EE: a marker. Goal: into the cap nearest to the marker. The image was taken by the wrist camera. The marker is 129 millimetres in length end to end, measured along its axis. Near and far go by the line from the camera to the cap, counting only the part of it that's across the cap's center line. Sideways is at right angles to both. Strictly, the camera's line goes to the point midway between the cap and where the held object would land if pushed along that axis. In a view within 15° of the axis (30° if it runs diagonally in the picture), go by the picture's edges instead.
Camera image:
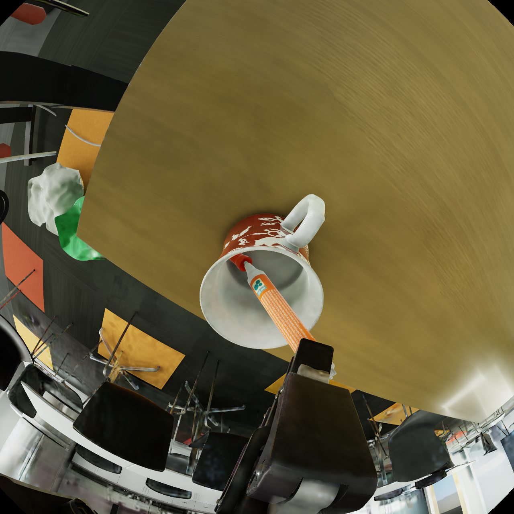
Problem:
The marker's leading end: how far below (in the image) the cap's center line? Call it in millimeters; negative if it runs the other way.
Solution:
-1.3
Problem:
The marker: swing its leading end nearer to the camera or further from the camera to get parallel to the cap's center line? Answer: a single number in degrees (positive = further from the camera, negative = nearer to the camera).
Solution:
-3
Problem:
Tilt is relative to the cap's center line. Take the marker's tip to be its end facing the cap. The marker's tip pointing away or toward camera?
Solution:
away
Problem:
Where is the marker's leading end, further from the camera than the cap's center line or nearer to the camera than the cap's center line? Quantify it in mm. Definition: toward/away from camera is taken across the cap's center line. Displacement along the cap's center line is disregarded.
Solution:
Nearer, 4.3 mm
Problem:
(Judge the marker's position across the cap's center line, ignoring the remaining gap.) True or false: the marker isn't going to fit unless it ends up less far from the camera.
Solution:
False
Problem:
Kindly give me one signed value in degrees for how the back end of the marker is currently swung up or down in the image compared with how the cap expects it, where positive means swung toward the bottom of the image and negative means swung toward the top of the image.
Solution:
+13°
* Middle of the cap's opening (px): [245, 264]
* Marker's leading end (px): [245, 262]
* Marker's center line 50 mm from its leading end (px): [269, 297]
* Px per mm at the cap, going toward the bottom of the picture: 1.0
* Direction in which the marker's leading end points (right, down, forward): [-0.42, -0.53, 0.74]
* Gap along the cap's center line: 2.6 mm
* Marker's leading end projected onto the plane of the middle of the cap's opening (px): [243, 261]
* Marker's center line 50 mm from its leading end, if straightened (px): [280, 287]
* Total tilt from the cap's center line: 13°
